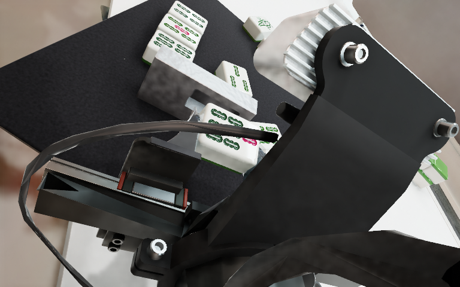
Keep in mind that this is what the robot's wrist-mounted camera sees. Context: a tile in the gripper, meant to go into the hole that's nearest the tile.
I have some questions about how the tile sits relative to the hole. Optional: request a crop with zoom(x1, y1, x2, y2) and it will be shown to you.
zoom(150, 0, 350, 200)
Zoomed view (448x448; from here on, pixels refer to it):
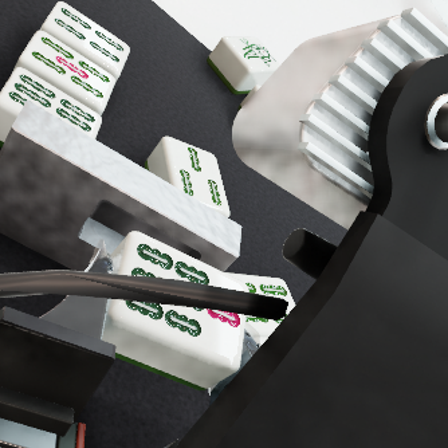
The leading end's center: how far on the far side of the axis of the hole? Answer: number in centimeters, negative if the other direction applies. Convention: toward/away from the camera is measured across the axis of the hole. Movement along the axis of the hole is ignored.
-2.59
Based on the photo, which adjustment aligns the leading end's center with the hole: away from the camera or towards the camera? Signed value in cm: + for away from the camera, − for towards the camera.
2.59
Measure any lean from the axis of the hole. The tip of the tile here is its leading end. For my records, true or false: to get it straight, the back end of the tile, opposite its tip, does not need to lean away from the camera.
True
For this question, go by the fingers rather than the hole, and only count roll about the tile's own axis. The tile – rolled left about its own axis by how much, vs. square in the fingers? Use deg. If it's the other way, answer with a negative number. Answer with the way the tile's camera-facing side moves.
1
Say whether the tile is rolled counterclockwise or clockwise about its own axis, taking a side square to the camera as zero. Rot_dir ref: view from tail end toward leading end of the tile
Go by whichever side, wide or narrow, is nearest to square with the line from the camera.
clockwise
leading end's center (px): (177, 271)
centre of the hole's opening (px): (139, 245)
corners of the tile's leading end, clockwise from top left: (133, 225), (251, 283), (215, 310), (104, 259)
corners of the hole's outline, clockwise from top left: (101, 197), (203, 254), (173, 288), (75, 236)
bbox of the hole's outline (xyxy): [75, 197, 203, 288]
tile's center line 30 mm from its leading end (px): (162, 350)
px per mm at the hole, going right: 2.5
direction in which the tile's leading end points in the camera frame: [0.15, -0.84, 0.52]
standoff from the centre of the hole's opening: 3.70 cm
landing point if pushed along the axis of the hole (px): (190, 202)
